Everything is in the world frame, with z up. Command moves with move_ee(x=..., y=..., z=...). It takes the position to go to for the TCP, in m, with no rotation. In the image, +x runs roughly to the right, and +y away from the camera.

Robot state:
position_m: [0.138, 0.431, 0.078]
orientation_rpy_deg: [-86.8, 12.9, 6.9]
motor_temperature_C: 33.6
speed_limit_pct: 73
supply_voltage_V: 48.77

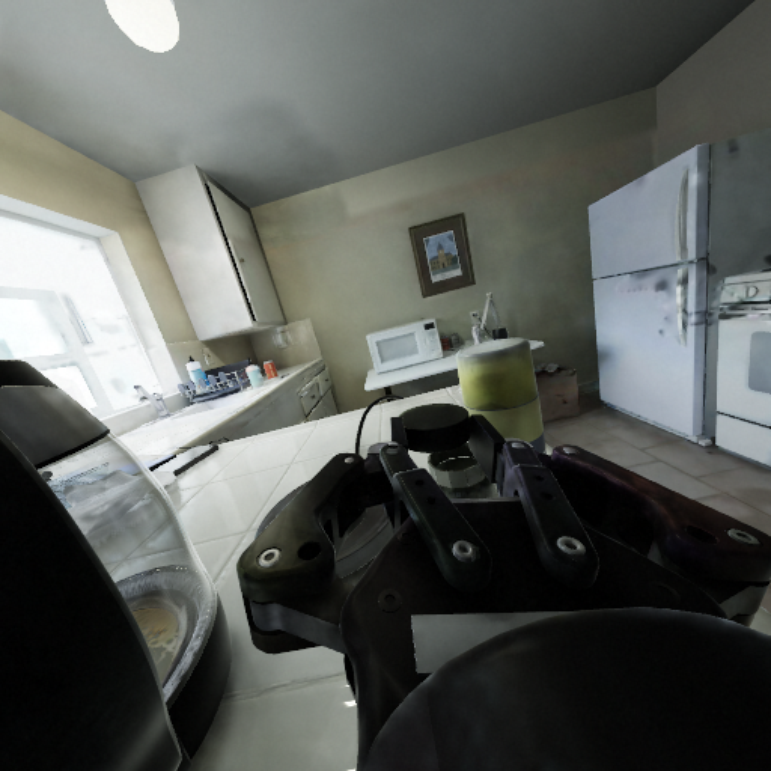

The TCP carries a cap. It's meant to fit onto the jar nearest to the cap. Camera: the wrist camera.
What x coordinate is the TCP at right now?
0.138
